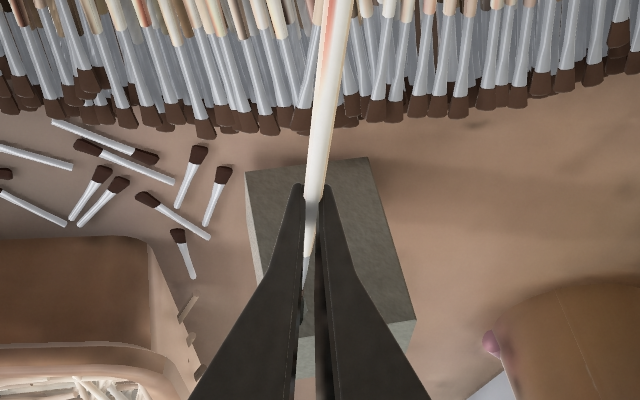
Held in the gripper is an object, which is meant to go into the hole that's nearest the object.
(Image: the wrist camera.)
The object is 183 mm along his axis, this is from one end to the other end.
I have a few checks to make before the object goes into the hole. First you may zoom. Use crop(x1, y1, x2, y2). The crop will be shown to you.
crop(250, 260, 350, 360)
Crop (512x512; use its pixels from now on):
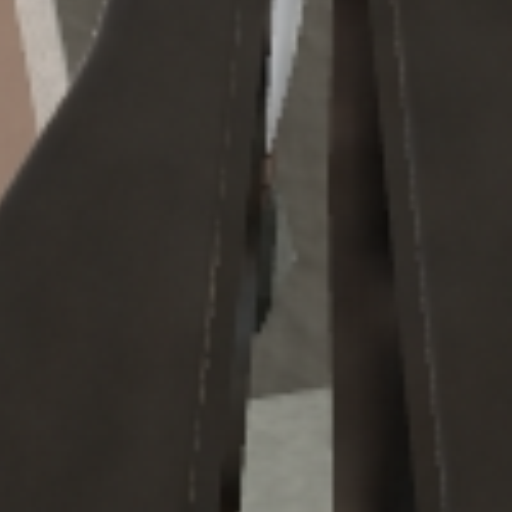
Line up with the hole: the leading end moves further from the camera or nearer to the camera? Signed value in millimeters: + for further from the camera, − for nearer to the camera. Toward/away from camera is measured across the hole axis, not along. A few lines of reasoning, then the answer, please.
Leading end at (256, 166), hole at (244, 261)
Gap along the axis ≈ 8.2 mm
Pushed straight in, it lands at (252, 227)
Its miss has a component of 34.6 px further from the camera
Scale that way ≈ 13.78 px/mm
Offset = 34.6 / 13.78 = 2.5 mm
Answer: -2.5
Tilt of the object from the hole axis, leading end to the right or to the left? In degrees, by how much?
left, 1°
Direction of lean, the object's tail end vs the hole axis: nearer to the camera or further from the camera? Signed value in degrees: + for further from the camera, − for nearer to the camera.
-13
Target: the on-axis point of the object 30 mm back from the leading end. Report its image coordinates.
(276, 19)
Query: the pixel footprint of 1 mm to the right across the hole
15.4
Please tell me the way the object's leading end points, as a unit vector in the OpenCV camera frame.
[-0.06, 0.39, 0.92]
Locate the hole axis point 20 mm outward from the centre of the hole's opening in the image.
(253, 108)
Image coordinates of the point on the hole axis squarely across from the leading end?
(248, 201)
